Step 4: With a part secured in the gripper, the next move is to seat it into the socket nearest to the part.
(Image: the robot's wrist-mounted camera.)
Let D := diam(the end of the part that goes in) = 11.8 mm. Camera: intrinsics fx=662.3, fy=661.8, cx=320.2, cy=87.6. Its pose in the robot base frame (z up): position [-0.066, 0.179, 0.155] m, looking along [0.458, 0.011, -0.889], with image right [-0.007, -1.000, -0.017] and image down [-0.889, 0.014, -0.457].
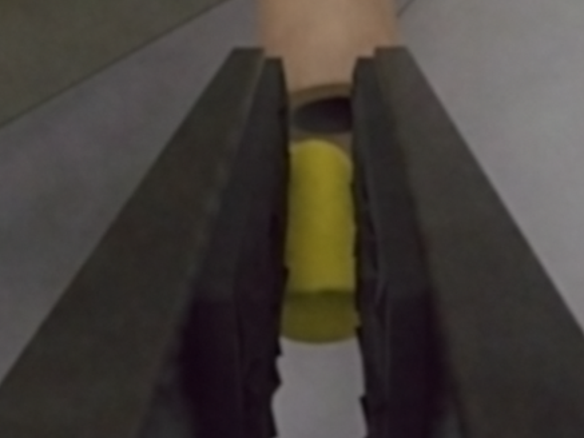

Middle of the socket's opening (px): (335, 116)
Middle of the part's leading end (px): (311, 151)
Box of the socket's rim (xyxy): [291, 96, 379, 134]
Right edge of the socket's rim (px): (379, 112)
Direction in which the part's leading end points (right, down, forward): [-0.07, -0.68, 0.73]
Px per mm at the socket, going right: 6.9
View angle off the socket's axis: 65.3°
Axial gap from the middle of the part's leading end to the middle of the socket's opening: 6.4 mm
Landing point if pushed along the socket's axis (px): (308, 108)
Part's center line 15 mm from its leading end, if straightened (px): (319, 263)

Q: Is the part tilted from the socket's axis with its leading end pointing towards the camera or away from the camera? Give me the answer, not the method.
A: Away

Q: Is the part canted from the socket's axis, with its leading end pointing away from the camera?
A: Yes

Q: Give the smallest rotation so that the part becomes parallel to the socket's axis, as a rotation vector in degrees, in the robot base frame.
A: [1, -19, -1]

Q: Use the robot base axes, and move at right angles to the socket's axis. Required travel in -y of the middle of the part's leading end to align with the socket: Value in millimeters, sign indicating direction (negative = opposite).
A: +3.7

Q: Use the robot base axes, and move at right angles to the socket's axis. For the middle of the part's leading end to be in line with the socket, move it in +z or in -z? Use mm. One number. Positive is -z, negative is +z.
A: +3.2

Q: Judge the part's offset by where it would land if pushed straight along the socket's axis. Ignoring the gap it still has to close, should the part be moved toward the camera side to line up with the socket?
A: No

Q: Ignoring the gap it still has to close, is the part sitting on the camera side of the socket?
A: Yes

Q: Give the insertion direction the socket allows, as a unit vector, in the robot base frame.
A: [1.00, 0.06, 0.00]

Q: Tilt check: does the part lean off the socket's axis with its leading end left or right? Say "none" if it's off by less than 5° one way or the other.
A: none

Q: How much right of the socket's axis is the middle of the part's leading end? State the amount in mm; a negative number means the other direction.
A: -3.7

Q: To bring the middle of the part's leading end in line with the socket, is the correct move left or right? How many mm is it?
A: 3.7 mm right
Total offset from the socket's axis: 5.0 mm
